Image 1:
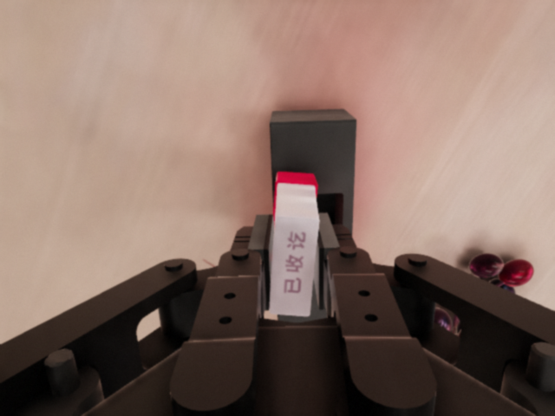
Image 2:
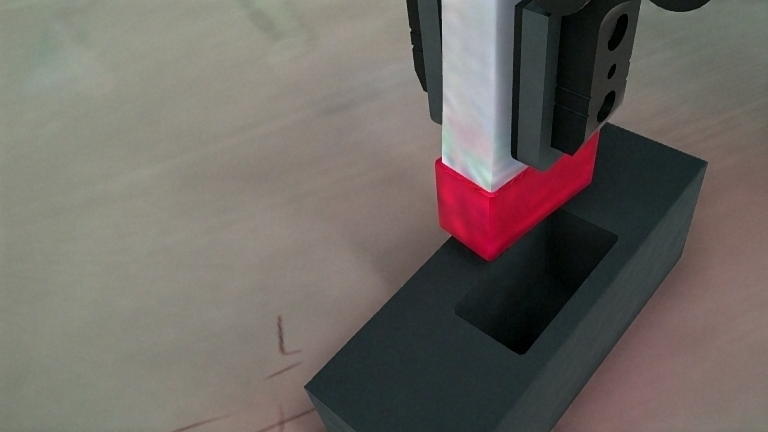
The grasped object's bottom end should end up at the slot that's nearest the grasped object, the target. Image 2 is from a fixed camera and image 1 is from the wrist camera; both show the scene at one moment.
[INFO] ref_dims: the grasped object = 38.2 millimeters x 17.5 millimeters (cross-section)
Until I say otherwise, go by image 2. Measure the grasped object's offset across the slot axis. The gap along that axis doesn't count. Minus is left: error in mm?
-5 mm
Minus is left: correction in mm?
5 mm
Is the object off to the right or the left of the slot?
It's off to the left.
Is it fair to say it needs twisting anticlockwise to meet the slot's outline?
Yes
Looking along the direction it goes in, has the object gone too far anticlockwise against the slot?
No
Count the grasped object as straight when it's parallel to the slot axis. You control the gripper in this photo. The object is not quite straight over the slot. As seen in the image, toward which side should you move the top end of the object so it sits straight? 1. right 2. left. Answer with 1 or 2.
2
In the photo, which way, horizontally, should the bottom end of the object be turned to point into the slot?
Right
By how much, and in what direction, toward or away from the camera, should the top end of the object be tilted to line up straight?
4.6° toward the camera
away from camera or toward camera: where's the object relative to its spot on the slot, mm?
away from camera, 19 mm
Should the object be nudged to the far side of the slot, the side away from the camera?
No
